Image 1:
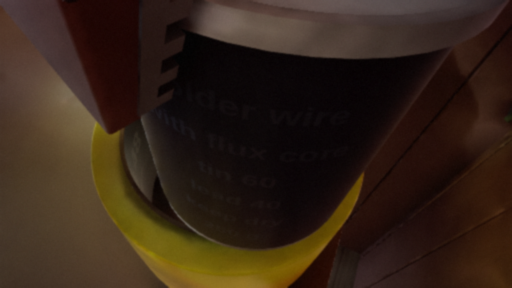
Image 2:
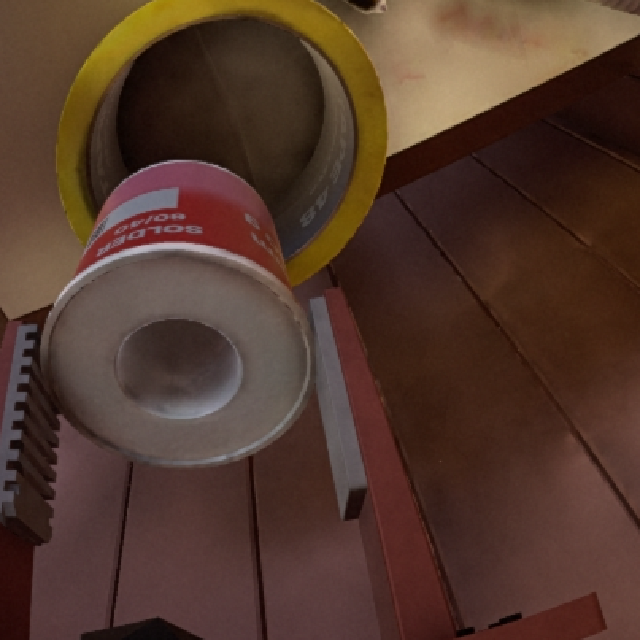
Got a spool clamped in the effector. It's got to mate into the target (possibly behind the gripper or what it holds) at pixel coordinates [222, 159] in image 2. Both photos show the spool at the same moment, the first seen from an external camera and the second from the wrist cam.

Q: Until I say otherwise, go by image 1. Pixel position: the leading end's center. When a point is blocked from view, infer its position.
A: (253, 159)
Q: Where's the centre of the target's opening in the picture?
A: (234, 122)
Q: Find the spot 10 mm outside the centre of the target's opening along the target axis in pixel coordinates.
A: (234, 103)
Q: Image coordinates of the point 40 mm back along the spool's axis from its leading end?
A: (274, 34)
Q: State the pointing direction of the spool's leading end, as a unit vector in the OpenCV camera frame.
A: [-0.10, 0.60, 0.79]
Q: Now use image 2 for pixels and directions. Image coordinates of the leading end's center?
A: (185, 246)
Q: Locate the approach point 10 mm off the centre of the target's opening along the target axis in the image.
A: (222, 170)
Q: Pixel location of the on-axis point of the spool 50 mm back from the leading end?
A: (179, 349)
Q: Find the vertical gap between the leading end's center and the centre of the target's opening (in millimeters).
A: 12 mm
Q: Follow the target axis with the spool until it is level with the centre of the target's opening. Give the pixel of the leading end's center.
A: (186, 229)
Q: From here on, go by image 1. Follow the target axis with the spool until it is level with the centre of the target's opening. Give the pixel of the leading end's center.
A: (250, 180)
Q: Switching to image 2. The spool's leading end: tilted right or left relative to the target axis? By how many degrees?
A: Left, 1°
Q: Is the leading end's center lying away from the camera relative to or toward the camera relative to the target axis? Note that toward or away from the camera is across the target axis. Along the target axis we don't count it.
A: Away
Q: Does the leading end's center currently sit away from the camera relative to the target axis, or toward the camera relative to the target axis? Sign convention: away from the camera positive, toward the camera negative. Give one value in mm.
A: 23
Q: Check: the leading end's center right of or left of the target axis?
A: Left
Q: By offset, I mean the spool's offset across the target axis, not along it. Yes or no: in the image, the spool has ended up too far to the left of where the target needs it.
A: Yes
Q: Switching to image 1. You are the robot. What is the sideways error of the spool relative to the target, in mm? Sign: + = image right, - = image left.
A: +7 mm
